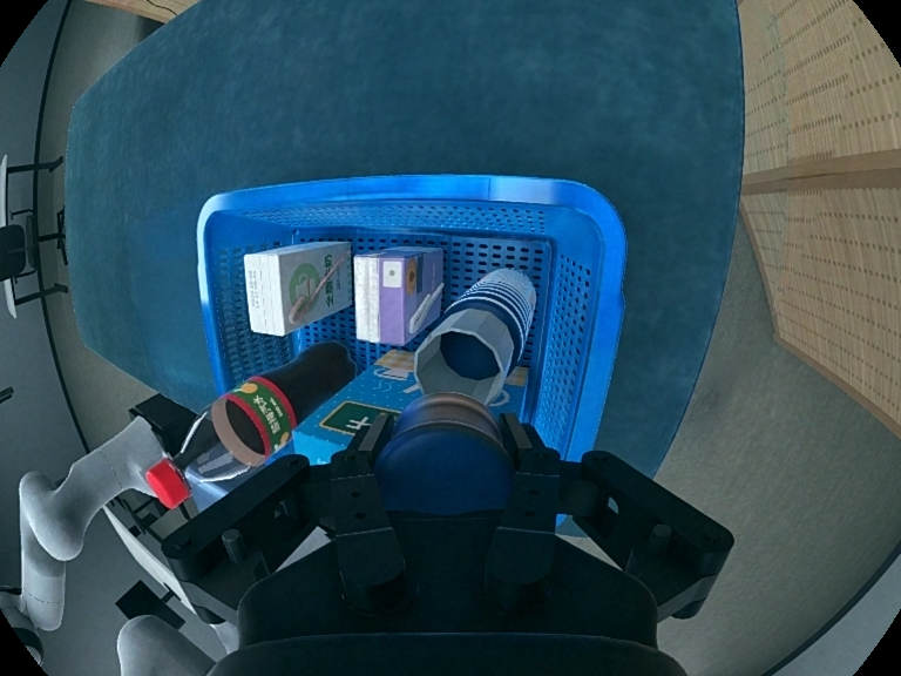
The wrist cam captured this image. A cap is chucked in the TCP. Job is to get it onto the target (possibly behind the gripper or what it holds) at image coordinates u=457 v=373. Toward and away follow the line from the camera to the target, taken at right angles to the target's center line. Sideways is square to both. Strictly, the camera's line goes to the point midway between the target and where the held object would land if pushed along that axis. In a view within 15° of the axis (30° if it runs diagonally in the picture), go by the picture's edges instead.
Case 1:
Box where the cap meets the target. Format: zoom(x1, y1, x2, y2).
zoom(320, 270, 590, 540)
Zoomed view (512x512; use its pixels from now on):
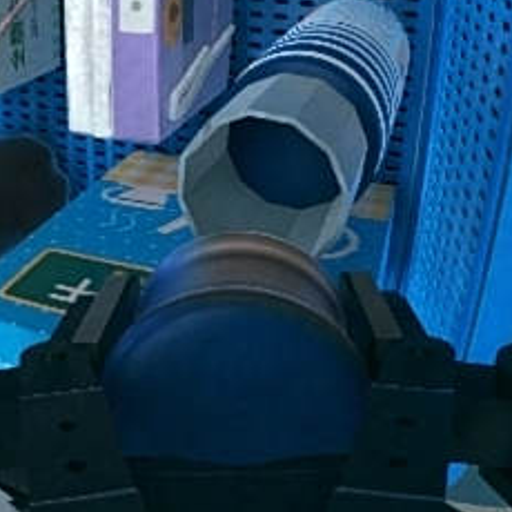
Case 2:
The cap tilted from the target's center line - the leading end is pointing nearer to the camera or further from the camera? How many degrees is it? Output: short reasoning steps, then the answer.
Leading end at (240, 329)
30 mm back along its center line: (235, 401)
If it were straight, that would be at (195, 414)
The difference has a component of 26.0 px nearer to the camera
At about 3.71 px/mm, that's 26.0 / 3.71 = 7.0 mm
Its back end leans asin(7.0 / 30) = 13° that way, so its leading end points further from the camera
Answer: 13° further
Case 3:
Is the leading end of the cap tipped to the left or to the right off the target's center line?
left
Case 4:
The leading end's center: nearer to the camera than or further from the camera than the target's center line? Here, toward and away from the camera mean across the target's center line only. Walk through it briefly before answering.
Leading end at (240, 329), target at (260, 195)
Gap along the axis ≈ 14.5 mm
Pushed straight on, it lands at (257, 296)
Its miss has a component of 89.0 px further from the camera
Scale that way ≈ 3.64 px/mm
Offset = 89.0 / 3.64 = 24.5 mm
Answer: further
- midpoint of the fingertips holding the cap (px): (239, 320)
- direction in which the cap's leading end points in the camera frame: [0.02, -0.18, 0.98]
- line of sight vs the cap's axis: 27°
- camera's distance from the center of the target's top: 15.5 cm
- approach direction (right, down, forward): [0.27, -0.30, 0.91]
